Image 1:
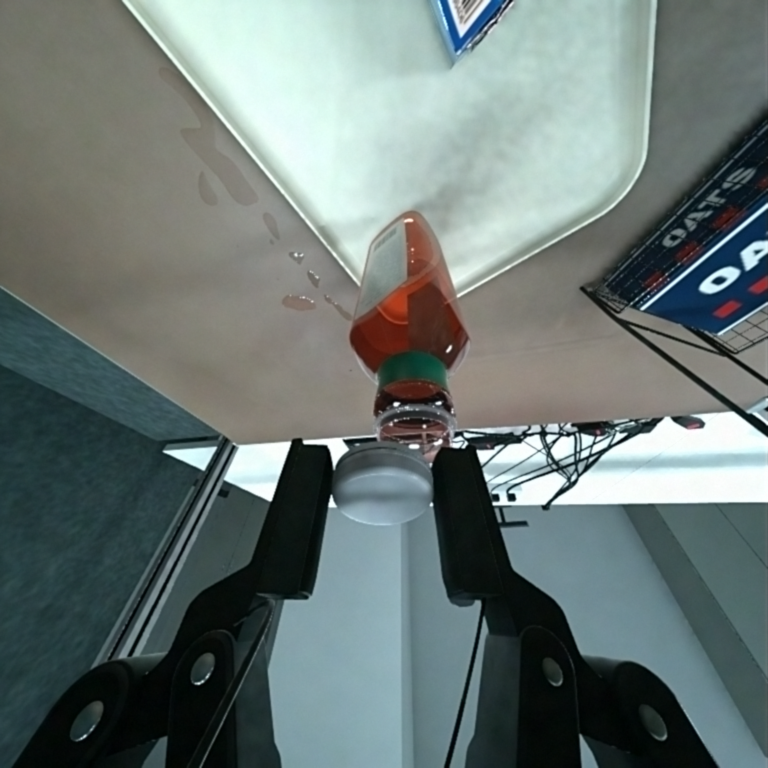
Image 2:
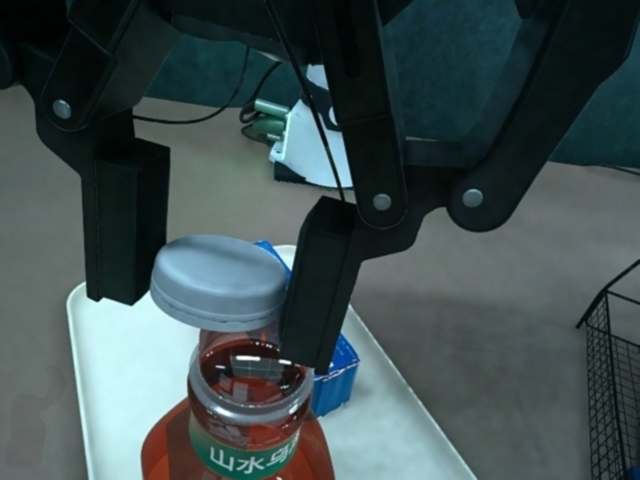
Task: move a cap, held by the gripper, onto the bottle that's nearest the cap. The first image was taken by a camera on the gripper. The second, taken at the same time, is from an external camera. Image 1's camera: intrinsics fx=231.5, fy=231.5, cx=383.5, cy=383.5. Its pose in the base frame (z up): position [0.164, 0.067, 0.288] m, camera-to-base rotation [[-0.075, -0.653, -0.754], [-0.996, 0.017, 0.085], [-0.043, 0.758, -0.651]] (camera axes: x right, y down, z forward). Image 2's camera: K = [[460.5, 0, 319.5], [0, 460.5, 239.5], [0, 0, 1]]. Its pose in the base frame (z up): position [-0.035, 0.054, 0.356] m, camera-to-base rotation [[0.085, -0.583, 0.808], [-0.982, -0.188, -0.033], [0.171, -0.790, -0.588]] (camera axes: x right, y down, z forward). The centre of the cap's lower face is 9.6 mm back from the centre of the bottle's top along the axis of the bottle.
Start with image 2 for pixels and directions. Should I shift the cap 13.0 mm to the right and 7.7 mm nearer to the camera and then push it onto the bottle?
No. Tilt the cap's tail end 6° to the left and 15° nearer to the camera, pivoting on its leading end. Then make that move, and slide it straight on.
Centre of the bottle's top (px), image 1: [415, 457]
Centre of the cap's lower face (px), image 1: [382, 473]
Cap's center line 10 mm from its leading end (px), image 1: [382, 496]
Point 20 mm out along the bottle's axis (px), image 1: [417, 505]
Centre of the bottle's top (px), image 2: [257, 336]
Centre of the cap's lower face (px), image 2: [218, 294]
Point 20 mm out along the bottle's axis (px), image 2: [263, 290]
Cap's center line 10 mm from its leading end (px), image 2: [224, 265]
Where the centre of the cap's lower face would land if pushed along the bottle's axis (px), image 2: [217, 315]
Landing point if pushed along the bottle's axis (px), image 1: [383, 452]
